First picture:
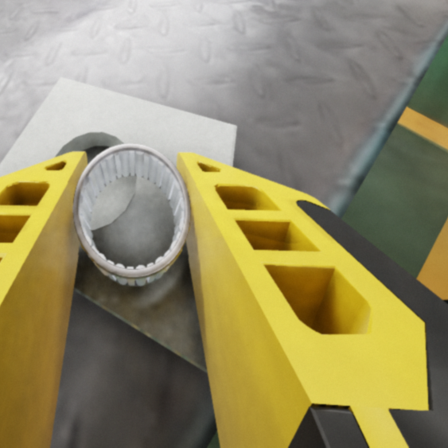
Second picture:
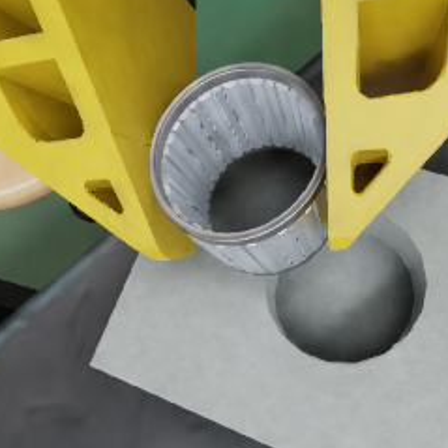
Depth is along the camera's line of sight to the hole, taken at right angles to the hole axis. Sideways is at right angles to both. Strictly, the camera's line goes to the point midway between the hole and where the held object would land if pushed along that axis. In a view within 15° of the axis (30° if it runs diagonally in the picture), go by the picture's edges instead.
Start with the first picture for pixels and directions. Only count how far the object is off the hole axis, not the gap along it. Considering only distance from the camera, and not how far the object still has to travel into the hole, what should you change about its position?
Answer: Move it farther from the camera

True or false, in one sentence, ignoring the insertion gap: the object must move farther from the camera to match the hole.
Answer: True, it must move farther from the camera.

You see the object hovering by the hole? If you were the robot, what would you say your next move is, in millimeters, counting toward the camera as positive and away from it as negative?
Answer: -22.5 mm

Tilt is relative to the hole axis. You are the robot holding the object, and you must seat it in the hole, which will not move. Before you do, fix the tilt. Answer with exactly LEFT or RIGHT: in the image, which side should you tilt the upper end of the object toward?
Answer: LEFT

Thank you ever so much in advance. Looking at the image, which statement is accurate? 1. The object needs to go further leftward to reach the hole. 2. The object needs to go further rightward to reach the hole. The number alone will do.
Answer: 1

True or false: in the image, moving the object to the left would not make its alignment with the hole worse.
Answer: True
